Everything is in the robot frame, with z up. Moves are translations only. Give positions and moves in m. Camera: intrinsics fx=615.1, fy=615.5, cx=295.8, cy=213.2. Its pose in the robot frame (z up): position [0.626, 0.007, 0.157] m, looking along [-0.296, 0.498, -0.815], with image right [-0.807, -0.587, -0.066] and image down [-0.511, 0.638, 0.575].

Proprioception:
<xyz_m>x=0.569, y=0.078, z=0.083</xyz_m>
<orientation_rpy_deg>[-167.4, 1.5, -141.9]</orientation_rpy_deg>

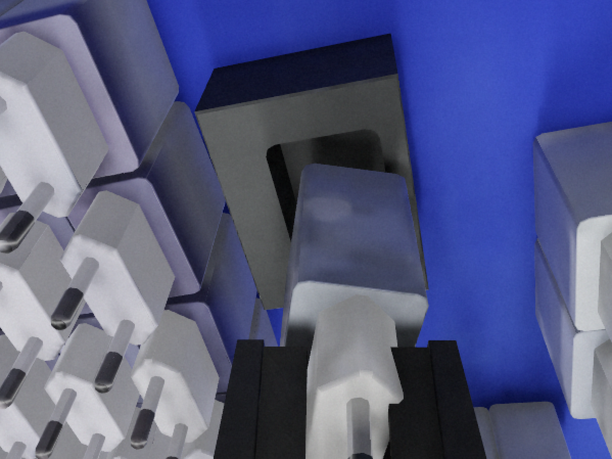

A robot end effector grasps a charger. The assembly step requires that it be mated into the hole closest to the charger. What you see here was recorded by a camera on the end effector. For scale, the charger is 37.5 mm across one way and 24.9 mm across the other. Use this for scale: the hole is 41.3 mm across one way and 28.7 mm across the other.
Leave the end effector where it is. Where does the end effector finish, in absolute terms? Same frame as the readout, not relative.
x=0.569, y=0.078, z=0.083
